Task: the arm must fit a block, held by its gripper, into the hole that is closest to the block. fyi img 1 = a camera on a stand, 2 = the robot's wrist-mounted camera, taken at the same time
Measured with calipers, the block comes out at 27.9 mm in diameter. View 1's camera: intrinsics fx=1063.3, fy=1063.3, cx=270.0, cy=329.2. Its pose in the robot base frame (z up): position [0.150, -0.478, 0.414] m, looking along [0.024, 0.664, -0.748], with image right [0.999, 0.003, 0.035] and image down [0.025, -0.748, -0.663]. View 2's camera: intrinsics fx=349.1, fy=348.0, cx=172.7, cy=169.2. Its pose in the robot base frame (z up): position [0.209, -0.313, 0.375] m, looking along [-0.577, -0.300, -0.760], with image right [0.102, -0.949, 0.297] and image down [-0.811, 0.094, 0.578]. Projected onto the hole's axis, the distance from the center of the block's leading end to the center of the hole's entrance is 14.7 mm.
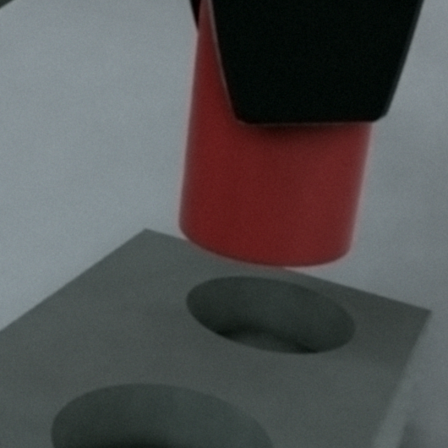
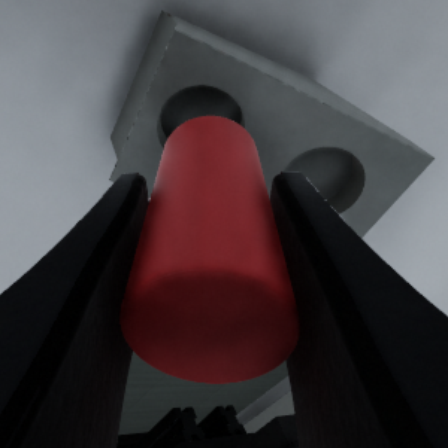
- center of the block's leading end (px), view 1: (265, 235)
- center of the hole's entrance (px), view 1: (271, 312)
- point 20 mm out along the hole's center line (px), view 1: (293, 200)
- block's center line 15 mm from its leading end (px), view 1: (277, 143)
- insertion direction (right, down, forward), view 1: [-0.18, 0.89, 0.43]
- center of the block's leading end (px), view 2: (209, 159)
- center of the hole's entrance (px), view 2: (200, 129)
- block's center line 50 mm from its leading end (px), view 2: (208, 290)
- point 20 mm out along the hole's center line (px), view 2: (199, 153)
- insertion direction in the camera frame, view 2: [0.08, -0.45, 0.89]
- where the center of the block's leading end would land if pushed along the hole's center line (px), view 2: (208, 140)
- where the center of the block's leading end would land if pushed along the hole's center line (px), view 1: (249, 317)
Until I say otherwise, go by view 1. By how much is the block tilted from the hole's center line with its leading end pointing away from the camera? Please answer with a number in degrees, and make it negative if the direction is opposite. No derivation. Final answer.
-1
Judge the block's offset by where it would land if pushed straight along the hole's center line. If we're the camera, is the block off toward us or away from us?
toward us
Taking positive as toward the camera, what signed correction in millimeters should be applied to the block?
-3.7 mm
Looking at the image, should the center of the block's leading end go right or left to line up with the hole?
right
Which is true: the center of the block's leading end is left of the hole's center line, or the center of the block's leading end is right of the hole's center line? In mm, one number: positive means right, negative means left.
-3.4
